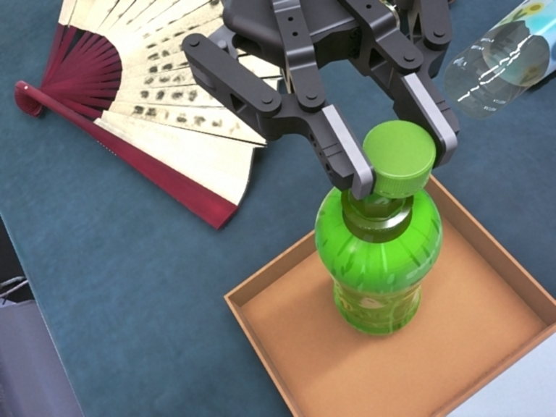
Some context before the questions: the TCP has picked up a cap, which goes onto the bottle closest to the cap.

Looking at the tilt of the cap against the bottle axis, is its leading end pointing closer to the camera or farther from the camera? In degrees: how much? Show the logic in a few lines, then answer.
If it were straight, the cap would be seen about 30° from end-on
It's seen about 33° from end-on
Its top leans 33 - 30 = 3° farther from the camera, so its leading end points closer to the camera
=> closer, 3°
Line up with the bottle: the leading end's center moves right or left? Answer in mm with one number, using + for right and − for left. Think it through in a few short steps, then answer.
Leading end at (394, 168), bottle at (376, 182)
Gap along the axis ≈ 3.4 mm
Pushed straight on, it lands at (394, 172)
Its miss has a component of 16.9 px right
Scale that way ≈ 2.31 px/mm
Offset = 16.9 / 2.31 = 7.3 mm
=> -7.3
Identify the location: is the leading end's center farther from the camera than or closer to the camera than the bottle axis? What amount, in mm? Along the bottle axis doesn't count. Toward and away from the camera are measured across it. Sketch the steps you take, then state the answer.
Leading end at (394, 168), bottle at (376, 182)
Gap along the axis ≈ 3.4 mm
Pushed straight on, it lands at (394, 172)
Its miss has a component of 11.2 px farther from the camera
Scale that way ≈ 1.98 px/mm
Offset = 11.2 / 1.98 = 5.7 mm
=> farther, 5.7 mm
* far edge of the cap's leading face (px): (394, 140)
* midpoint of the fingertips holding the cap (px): (398, 160)
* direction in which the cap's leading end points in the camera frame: [0.10, 0.46, 0.88]
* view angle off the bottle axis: 28°
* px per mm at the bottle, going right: 2.3
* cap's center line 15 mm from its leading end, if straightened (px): (395, 150)
